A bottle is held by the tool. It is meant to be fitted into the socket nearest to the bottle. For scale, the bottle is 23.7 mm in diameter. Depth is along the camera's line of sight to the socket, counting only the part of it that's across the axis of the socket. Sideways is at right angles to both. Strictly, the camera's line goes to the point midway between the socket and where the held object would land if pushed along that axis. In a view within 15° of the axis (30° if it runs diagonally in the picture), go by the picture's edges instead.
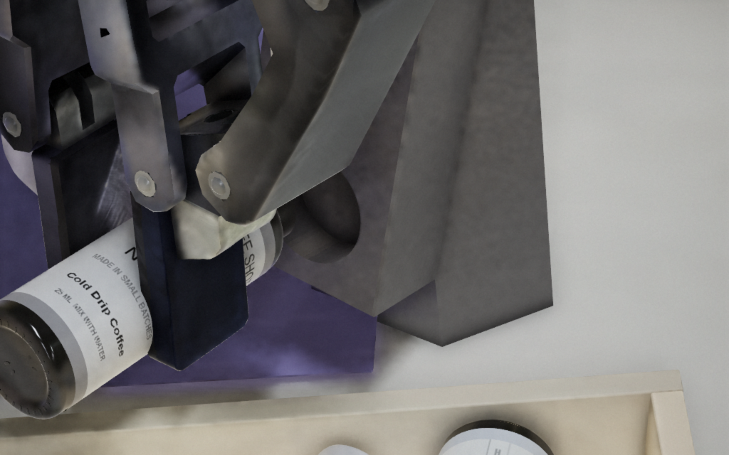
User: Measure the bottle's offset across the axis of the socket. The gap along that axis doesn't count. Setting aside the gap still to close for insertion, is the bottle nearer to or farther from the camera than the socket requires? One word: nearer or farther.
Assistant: farther

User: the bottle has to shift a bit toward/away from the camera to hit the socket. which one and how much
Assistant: toward, 3 mm

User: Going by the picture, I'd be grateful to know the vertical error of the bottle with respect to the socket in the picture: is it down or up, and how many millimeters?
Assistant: Up, 5 mm

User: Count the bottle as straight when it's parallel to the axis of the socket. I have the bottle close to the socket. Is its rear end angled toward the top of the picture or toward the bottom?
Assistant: Bottom

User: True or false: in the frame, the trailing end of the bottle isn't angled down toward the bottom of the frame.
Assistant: False

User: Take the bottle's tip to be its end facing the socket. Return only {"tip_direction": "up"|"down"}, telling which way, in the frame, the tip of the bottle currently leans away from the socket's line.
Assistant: {"tip_direction": "up"}

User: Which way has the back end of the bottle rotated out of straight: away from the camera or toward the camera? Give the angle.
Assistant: Away from the camera, 7°

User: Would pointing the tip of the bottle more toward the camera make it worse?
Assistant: Yes
